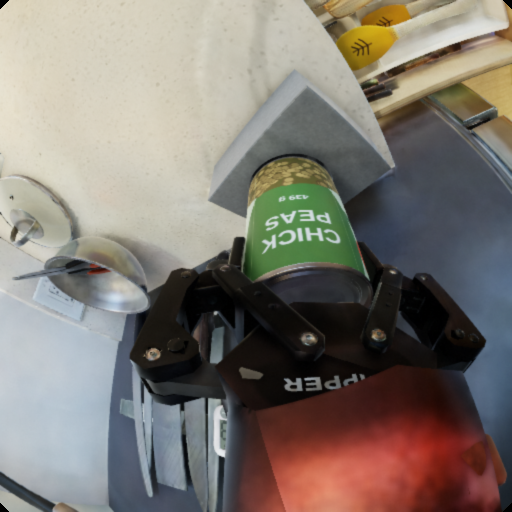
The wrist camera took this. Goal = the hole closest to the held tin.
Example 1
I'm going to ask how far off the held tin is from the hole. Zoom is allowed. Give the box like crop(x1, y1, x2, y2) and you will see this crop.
crop(160, 60, 390, 290)
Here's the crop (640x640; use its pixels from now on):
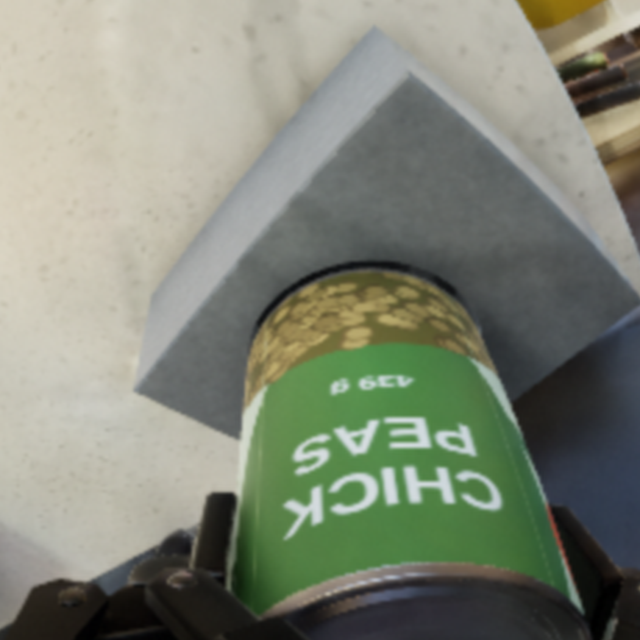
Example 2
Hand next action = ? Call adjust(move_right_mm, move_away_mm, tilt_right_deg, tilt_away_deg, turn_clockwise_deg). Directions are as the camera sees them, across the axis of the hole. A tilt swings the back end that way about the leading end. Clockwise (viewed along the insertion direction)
adjust(0.4, 0.3, 0, 8, 0)
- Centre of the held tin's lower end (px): (367, 375)
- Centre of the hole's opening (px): (366, 361)
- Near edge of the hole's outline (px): (347, 262)
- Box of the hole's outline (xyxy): [247, 261, 482, 442]
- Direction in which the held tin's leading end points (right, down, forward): [0.02, -0.74, 0.67]
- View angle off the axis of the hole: 41 degrees
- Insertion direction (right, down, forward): [-0.01, -0.82, 0.57]
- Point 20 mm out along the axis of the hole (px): (373, 403)
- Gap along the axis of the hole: 7.3 mm
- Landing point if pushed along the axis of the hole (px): (364, 360)
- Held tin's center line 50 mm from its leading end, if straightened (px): (387, 500)
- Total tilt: 8 degrees
